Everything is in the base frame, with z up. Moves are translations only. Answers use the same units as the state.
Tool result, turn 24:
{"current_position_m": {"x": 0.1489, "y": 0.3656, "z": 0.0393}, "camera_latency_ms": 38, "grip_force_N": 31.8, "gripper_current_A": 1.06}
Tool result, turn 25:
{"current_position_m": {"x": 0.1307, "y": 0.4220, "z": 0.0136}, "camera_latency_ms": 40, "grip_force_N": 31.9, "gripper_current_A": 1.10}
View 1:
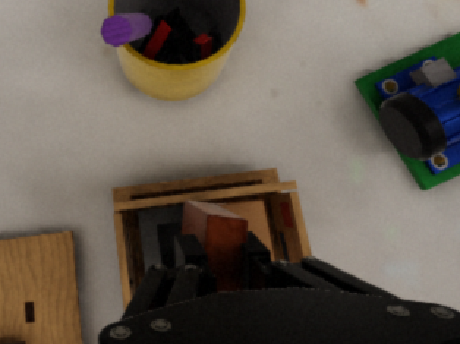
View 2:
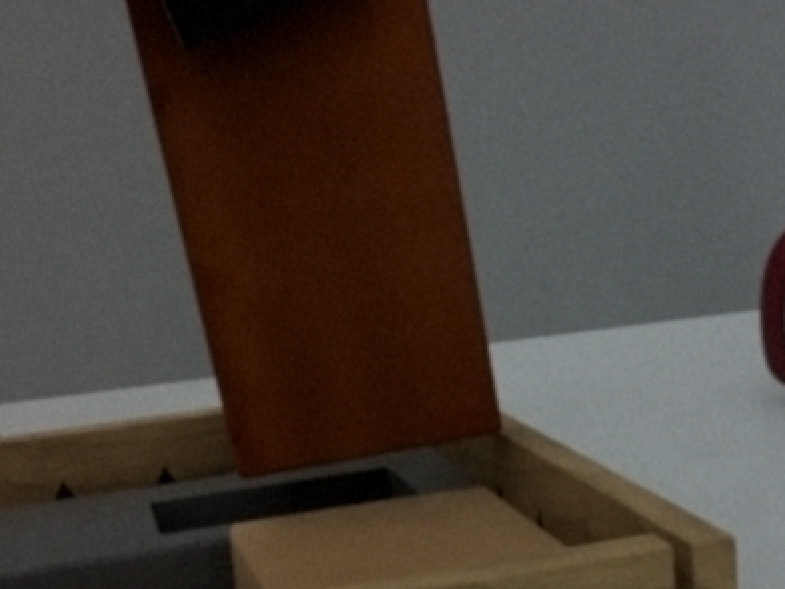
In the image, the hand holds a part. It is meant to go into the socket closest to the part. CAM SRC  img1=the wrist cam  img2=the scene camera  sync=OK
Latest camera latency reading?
40 ms
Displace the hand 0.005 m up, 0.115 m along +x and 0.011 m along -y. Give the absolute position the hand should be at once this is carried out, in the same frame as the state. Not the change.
{"x": 0.2457, "y": 0.4110, "z": 0.0186}
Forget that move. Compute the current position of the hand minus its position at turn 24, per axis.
{"x": -0.0182, "y": 0.0564, "z": -0.0257}
